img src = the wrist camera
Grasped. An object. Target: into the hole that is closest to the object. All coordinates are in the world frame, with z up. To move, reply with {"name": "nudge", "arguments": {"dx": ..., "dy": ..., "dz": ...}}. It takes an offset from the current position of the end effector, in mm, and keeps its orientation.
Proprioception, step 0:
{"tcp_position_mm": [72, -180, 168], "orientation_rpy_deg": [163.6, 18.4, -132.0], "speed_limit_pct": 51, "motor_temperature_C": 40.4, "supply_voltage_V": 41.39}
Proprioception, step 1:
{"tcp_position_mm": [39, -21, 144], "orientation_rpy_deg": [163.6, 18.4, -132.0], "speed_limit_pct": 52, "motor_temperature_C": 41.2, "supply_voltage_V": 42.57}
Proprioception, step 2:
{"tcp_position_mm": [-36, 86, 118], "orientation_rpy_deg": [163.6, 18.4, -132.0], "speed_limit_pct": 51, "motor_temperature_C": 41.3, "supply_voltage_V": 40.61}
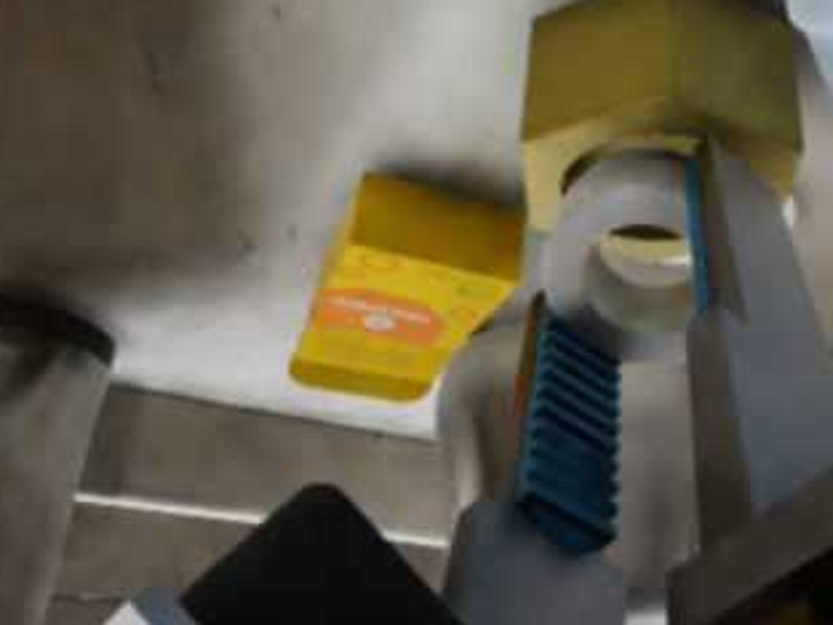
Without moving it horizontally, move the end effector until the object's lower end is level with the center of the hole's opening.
{"name": "nudge", "arguments": {"dx": 0, "dy": 0, "dz": -10}}
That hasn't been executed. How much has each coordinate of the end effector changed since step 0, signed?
[-108, 266, -50]
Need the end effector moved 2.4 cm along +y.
{"name": "nudge", "arguments": {"dx": 0, "dy": 24, "dz": 0}}
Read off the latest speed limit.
51%
